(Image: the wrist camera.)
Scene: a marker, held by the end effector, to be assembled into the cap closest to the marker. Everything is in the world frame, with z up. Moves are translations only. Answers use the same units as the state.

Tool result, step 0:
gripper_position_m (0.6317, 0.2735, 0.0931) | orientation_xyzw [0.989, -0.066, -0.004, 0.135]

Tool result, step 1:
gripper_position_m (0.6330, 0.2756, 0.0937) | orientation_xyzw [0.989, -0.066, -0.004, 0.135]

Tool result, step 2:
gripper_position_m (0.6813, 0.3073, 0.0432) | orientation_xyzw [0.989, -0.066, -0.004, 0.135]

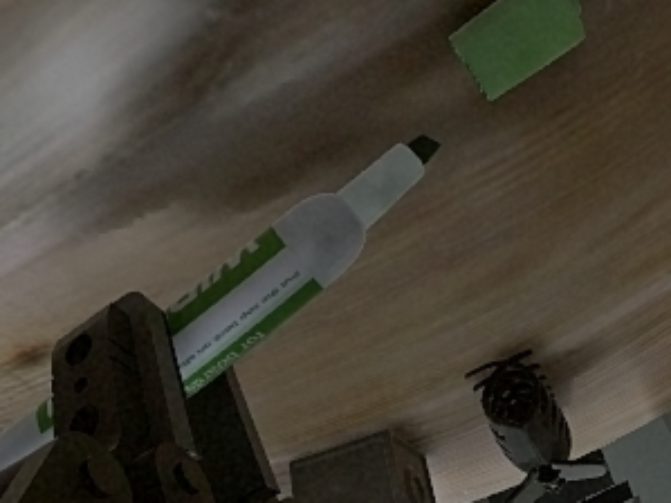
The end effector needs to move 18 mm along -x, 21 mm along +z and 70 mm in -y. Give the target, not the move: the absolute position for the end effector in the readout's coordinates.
(0.6633, 0.2373, 0.0642)
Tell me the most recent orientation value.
[0.989, -0.066, -0.004, 0.135]
